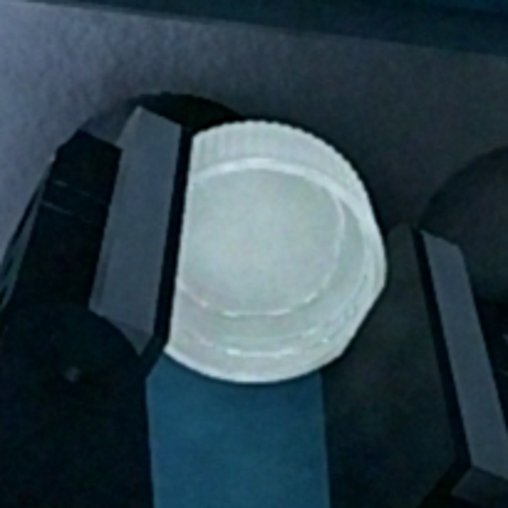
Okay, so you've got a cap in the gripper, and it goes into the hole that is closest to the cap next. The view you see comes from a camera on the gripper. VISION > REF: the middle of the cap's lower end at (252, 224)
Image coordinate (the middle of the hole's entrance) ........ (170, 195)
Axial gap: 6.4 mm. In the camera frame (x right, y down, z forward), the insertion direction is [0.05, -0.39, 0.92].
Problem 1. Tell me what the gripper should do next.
Tilt the cap's tail end 2 degrees left and 4 degrees to the far side, pivoting on its leading end. Move the cap 11 mm left and 1 mm to the far side. Then slide it straight in.

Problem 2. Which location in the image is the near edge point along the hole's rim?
(175, 93)

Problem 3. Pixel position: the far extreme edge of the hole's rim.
(165, 290)

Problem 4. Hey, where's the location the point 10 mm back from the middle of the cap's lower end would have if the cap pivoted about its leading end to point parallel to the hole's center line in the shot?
(251, 275)

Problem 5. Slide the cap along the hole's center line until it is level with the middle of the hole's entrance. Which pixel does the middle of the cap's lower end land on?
(252, 195)
